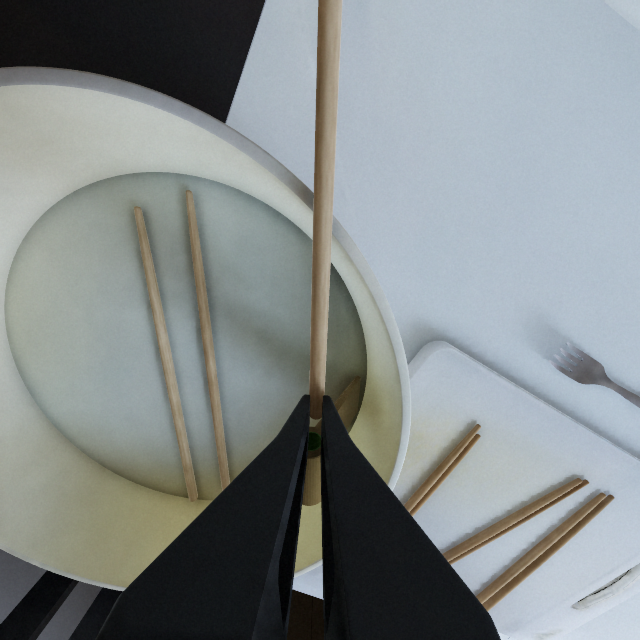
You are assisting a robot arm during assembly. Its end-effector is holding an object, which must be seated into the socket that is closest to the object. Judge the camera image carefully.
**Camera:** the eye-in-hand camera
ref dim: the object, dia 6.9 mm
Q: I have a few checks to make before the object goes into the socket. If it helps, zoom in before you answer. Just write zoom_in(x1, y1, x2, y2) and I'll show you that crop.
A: zoom_in(250, 350, 360, 460)
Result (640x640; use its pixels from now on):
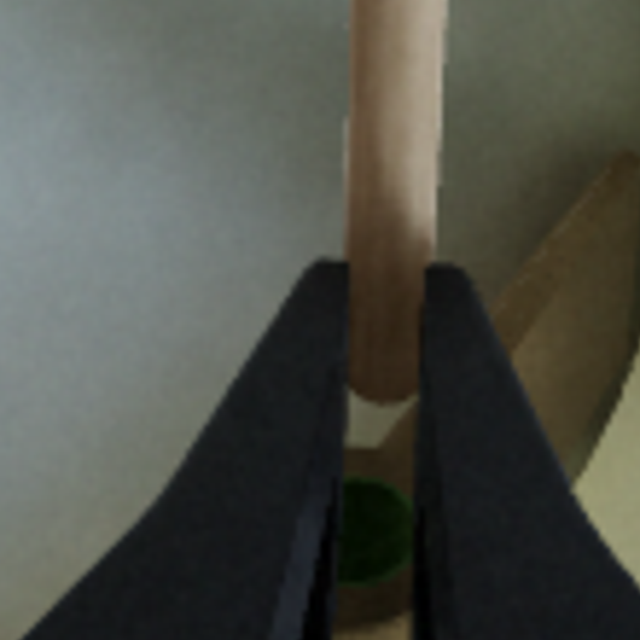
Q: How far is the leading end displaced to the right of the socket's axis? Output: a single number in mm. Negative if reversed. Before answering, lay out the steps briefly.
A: Leading end at (384, 379), socket at (351, 528)
Gap along the axis ≈ 15.1 mm
Pushed straight in, it lands at (379, 530)
Its miss has a component of 28.3 px to the right
Scale that way ≈ 12.04 px/mm
Offset = 28.3 / 12.04 = 2.4 mm
Answer: +2.4
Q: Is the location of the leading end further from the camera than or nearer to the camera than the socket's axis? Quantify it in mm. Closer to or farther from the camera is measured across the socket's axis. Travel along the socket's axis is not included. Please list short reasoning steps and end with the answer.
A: Leading end at (384, 379), socket at (351, 528)
Gap along the axis ≈ 15.1 mm
Pushed straight in, it lands at (379, 530)
Its miss has a component of 1.3 px nearer to the camera
Scale that way ≈ 9.73 px/mm
Offset = 1.3 / 9.73 = 0.1 mm
Answer: Nearer, 0.1 mm
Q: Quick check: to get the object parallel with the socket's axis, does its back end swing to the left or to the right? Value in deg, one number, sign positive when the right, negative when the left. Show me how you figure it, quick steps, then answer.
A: Leading end at (384, 379)
30 mm back along its center line: (396, 38)
If it were straight, that would be at (393, 38)
The difference has a component of 2.5 px to the right
At about 13.72 px/mm, that's 2.5 / 13.72 = 0.2 mm
Its back end leans asin(0.2 / 30) = 0° that way
Answer: 0
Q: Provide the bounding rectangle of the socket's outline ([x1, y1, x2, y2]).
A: [288, 480, 414, 581]
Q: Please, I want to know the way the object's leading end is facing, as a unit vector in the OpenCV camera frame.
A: [-0.03, 0.95, 0.30]
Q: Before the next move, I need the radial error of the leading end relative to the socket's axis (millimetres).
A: 2.4 mm
